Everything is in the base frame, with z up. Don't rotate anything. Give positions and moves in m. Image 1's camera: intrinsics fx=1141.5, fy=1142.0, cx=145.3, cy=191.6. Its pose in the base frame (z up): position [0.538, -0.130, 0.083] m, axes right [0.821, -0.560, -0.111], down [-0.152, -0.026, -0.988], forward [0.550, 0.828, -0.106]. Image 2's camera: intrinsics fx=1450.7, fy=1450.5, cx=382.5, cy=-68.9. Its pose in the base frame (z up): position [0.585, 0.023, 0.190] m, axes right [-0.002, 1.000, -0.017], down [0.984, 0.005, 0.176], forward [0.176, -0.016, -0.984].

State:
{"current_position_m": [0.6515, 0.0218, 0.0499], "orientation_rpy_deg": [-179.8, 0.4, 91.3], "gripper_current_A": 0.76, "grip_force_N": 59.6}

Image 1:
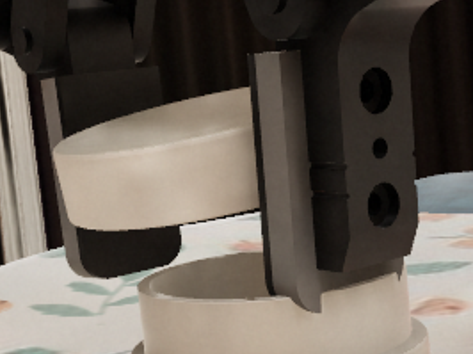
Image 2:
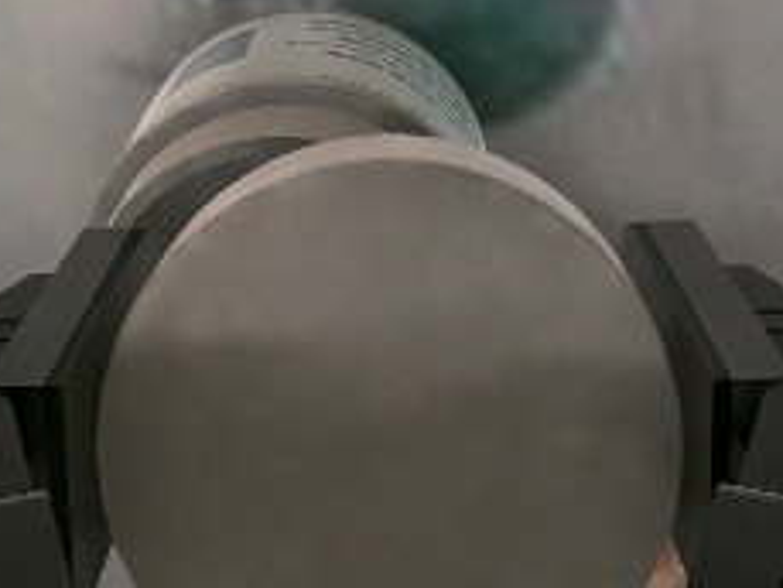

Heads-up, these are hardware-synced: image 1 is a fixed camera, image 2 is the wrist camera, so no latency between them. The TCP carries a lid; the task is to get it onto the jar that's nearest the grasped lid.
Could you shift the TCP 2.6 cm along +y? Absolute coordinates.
[0.6515, 0.0478, 0.0499]
